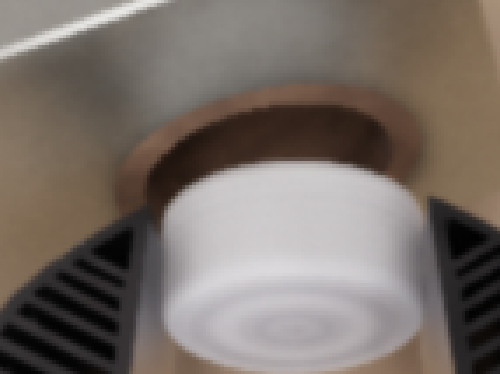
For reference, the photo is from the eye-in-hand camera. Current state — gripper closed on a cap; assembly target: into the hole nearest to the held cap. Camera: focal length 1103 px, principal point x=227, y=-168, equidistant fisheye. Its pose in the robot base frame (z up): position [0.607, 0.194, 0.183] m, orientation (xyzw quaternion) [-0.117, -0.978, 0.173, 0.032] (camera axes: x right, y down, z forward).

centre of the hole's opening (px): x=270, y=177
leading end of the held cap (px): x=292, y=228
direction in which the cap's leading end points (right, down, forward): [0.02, -0.64, 0.77]
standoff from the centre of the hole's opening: 9.2 mm
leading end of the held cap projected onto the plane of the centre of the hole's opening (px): x=277, y=165
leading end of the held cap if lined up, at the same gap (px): x=284, y=239
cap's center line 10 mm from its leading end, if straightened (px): x=310, y=300
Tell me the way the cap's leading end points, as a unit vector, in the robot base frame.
[-0.24, -0.83, -0.50]
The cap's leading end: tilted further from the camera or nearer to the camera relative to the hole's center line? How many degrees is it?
further, 2.3°
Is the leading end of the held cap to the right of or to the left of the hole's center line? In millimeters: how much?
right, 1.2 mm
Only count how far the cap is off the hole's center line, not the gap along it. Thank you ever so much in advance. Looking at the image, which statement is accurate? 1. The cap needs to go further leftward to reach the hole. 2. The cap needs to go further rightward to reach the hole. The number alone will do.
1
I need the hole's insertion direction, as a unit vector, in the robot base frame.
[-0.05, -0.87, -0.49]
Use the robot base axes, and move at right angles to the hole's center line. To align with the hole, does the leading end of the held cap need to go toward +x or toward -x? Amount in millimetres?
+x, 1.1 mm
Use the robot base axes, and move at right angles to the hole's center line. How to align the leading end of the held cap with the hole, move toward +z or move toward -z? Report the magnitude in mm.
-z, 2.2 mm
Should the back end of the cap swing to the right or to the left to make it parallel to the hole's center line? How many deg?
right, 10.9°
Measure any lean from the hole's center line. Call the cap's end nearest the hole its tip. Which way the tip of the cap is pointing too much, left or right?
It points too much to the right.
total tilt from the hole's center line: 11.2°
